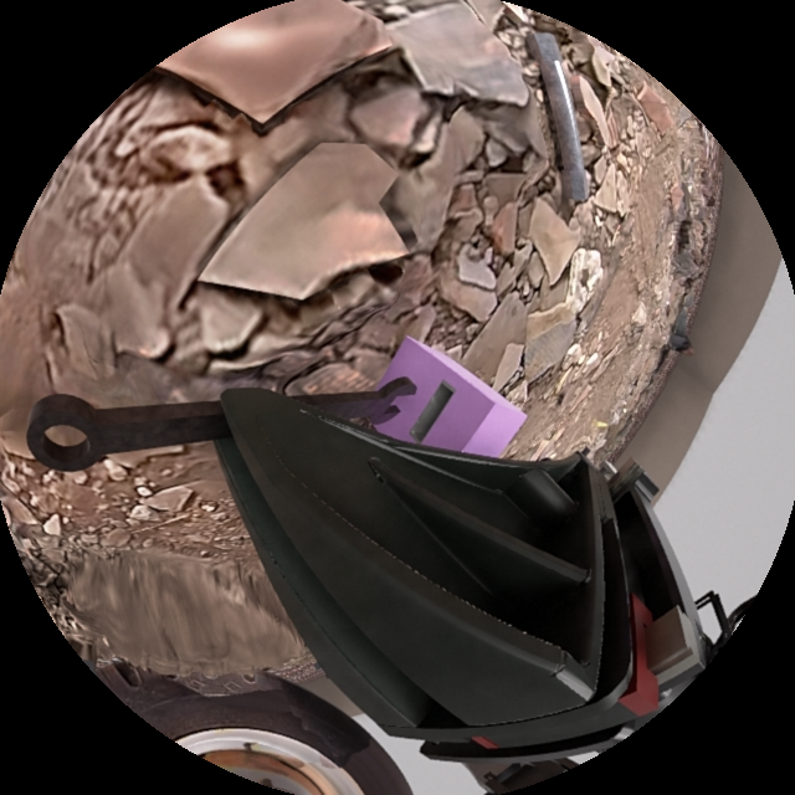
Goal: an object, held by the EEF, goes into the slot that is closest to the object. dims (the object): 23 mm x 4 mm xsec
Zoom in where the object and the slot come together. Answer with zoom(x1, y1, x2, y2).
zoom(240, 250, 510, 520)
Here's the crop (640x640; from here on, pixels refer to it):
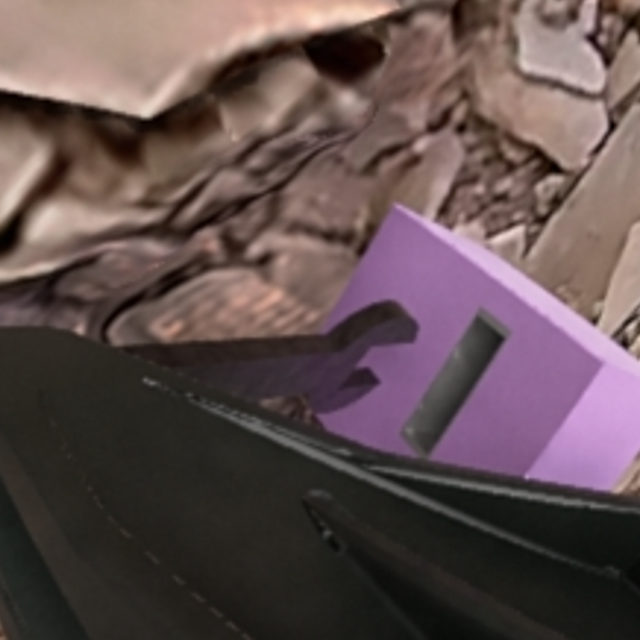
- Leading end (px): [391, 355]
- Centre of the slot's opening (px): [452, 385]
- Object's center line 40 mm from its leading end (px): [227, 373]
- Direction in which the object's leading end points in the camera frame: [0.56, -0.05, 0.83]
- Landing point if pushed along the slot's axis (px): [445, 369]

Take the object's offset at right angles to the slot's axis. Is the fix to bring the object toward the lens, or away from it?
Toward the lens, 3.0 mm.

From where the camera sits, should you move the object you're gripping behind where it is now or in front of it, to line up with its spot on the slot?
In front

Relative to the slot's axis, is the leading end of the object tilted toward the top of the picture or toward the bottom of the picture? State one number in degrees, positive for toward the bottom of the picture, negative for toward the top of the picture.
-12

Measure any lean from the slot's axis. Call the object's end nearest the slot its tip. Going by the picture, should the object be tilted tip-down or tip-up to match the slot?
tip-down

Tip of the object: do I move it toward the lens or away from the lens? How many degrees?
Toward the lens, 15°

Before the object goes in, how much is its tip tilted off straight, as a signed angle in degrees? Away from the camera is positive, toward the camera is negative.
+15°

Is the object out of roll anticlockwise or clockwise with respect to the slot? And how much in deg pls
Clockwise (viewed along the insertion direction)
Clockwise, 11°

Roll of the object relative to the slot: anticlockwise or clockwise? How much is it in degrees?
Clockwise, 11°

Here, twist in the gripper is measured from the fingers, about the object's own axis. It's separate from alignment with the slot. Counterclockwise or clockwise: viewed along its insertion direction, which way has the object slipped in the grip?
It has slipped clockwise in the grip.

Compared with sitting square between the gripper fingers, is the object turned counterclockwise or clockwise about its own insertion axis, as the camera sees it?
Clockwise
